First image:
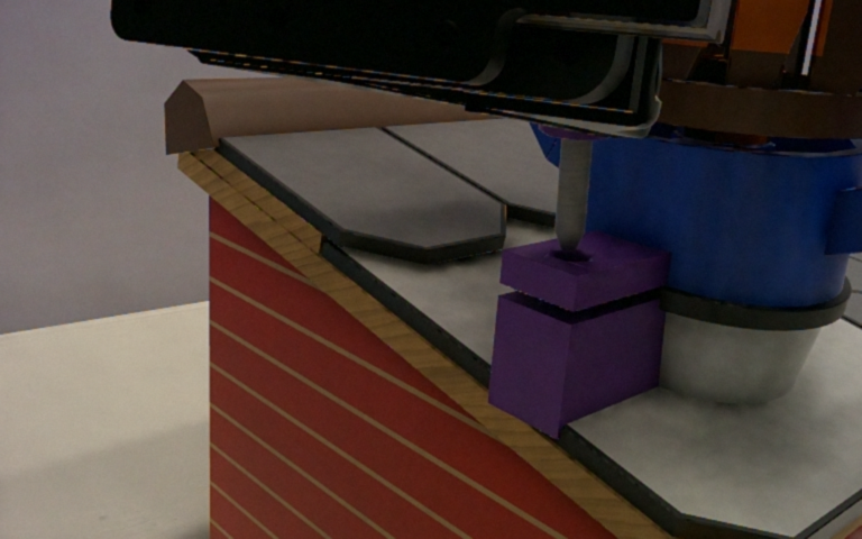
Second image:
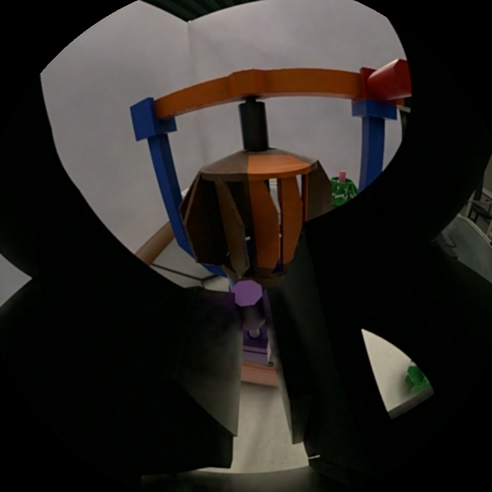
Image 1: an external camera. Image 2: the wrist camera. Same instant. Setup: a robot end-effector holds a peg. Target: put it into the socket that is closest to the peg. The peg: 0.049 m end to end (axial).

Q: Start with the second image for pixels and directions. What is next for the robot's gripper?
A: Swing the peg's rear end 4.3 degrees to the far side, pivoting on its bottom. Shift the peg 2.4 mm to the far side. Then push it straight in.
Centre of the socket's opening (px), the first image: (570, 254)
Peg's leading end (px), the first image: (568, 249)
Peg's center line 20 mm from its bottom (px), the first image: (576, 152)
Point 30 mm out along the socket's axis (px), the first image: (588, 107)
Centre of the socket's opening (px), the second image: (254, 333)
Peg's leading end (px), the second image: (255, 335)
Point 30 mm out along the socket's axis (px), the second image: (250, 308)
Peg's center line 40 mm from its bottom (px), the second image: (248, 303)
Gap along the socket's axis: 1.7 mm
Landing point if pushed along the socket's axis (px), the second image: (255, 336)
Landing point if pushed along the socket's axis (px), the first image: (567, 257)
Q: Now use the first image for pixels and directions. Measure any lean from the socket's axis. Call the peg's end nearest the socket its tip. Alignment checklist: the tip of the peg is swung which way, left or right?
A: right
